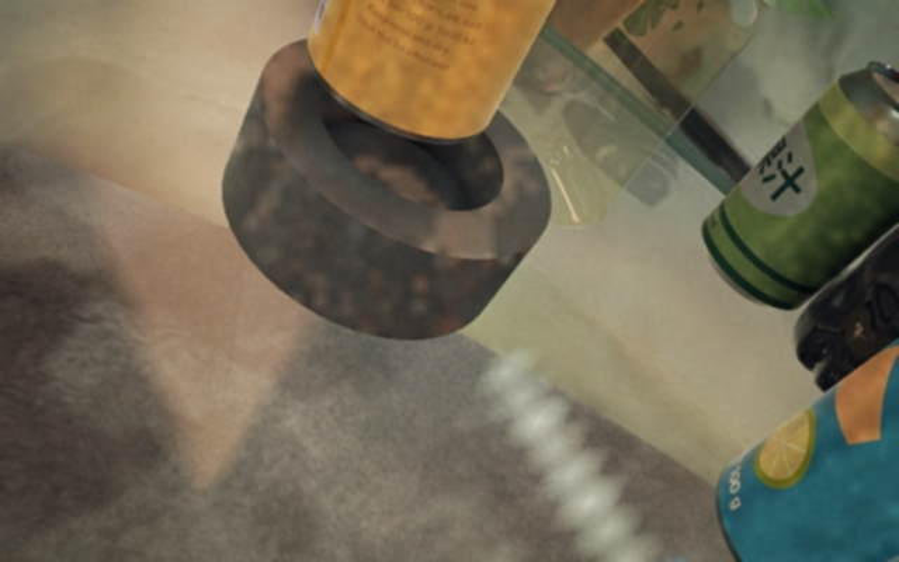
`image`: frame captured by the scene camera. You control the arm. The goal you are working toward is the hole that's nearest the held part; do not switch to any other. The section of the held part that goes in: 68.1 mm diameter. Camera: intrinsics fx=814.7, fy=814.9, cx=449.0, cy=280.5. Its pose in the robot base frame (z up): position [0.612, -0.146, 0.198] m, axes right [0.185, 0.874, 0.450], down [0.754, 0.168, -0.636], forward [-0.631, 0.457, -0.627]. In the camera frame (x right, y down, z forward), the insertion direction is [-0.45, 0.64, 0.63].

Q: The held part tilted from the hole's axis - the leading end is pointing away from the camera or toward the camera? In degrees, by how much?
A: Toward, 1 degree
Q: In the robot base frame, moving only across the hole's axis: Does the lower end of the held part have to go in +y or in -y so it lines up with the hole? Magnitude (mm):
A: +y, 10.0 mm
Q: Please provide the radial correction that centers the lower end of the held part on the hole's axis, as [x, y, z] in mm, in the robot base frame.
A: [11.2, 10.0, 0.0]
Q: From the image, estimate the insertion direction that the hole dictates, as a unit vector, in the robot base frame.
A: [0.00, 0.00, -1.00]
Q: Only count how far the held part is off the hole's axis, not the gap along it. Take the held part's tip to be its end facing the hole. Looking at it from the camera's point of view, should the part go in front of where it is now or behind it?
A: front
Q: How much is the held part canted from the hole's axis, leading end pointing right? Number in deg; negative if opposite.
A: 3
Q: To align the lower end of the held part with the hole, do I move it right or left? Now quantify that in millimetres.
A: Right, 13.8 mm
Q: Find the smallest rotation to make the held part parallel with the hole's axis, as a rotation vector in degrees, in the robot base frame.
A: [-3, 2, 0]
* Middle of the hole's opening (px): x=415, y=137
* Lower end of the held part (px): x=400, y=81
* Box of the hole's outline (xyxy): [320, 71, 503, 210]
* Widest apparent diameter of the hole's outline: 204 px
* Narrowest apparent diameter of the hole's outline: 108 px
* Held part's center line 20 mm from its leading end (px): x=422, y=31
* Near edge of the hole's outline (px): x=389, y=190
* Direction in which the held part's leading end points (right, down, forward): [-0.40, 0.67, 0.62]
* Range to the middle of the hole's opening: 29.2 cm
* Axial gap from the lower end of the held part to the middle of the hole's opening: 12.9 mm
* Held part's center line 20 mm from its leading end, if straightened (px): x=425, y=33
